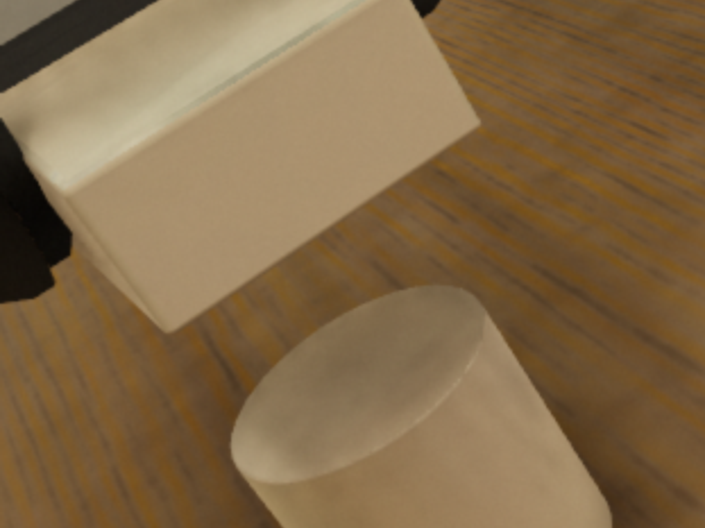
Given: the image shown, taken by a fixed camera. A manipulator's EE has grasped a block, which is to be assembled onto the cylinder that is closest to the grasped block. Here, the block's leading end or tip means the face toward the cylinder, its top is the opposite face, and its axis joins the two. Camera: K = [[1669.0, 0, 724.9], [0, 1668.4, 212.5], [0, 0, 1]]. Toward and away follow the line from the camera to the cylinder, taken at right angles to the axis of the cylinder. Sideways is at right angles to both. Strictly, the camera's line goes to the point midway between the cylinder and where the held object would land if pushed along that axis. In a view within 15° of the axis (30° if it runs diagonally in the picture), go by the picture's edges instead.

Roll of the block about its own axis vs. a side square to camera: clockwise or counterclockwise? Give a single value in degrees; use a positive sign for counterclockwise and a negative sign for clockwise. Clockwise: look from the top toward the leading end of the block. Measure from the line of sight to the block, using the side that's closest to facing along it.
8
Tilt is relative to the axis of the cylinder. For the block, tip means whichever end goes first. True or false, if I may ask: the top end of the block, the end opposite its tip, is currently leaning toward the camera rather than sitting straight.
False
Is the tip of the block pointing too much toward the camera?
Yes
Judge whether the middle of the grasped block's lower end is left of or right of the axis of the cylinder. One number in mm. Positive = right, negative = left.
1
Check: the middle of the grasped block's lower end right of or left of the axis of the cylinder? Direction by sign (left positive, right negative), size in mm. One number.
-1
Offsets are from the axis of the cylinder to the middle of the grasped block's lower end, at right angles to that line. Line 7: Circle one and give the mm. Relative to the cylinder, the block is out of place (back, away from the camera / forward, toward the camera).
Back, away from the camera, 1 mm
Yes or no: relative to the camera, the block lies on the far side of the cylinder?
Yes
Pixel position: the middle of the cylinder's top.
(355,376)
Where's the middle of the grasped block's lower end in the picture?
(238,180)
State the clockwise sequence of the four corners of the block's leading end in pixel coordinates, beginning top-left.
(48,223), (284,74), (485,125), (170,340)
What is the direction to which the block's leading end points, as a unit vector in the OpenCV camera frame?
[0.43, 0.81, 0.39]
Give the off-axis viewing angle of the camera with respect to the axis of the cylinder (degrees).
63 deg
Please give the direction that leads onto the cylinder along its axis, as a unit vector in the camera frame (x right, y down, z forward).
[0.40, 0.78, 0.47]
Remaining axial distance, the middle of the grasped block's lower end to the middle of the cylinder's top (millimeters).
24 mm
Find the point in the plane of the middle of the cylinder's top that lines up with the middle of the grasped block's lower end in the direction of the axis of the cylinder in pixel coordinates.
(363,364)
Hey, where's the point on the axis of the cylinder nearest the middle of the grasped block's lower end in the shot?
(229,191)
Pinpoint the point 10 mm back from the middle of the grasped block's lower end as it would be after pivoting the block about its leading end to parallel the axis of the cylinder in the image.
(180,95)
